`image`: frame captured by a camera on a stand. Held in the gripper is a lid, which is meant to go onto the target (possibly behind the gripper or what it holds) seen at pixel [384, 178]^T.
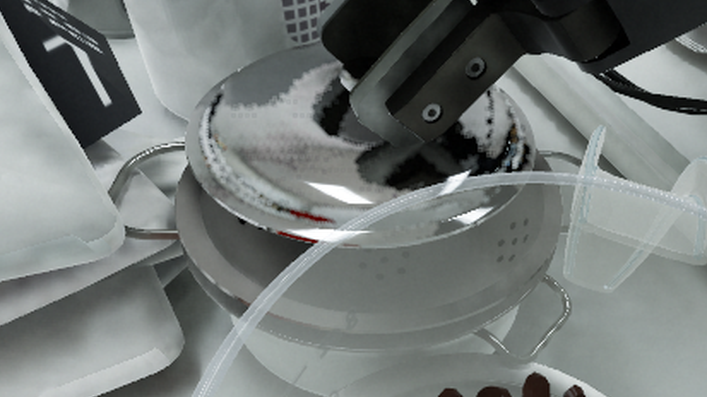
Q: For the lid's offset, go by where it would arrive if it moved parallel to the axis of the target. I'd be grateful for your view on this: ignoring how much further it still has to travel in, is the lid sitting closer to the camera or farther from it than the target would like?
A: farther
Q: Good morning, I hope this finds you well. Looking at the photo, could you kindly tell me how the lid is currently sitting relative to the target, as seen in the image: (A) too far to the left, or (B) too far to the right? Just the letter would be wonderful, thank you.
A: A
